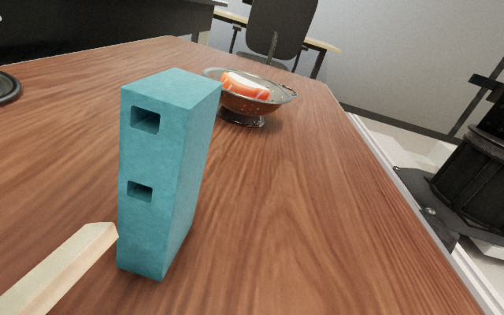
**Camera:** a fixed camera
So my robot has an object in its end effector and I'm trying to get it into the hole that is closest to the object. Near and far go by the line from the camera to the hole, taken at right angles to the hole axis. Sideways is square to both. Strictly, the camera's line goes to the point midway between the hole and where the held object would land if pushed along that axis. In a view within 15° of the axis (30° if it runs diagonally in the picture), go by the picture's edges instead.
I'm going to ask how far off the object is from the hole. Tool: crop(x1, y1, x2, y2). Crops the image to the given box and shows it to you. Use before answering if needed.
crop(0, 85, 230, 315)
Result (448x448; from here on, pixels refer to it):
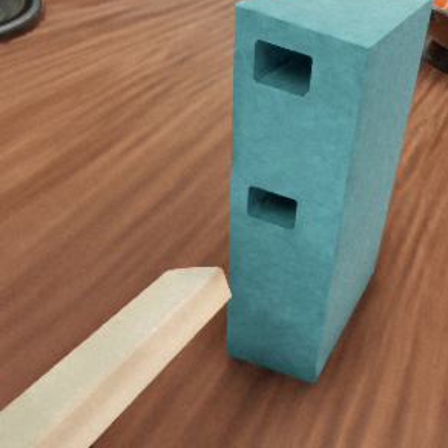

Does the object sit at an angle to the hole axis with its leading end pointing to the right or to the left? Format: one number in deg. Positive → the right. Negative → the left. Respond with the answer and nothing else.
3

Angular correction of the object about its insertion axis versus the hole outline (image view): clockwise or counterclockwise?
clockwise

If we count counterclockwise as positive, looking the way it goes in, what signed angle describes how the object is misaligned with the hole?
20°

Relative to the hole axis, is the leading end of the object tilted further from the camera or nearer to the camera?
Further

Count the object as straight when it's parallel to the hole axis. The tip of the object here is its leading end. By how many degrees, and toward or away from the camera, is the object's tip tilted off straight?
2 degrees, away from the camera.

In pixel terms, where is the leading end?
(204, 280)

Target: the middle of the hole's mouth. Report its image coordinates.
(271, 208)

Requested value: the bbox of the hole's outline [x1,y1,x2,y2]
[247, 186, 297, 228]

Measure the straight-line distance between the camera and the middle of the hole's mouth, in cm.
9.6 cm

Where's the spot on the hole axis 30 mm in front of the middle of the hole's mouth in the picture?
(138, 350)

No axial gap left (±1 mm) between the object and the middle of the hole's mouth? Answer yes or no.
No

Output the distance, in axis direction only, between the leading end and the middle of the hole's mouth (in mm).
17.8

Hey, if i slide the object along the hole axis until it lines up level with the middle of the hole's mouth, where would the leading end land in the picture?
(272, 208)

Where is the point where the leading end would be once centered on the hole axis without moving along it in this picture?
(204, 280)

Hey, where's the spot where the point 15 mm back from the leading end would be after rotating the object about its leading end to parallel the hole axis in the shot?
(120, 370)
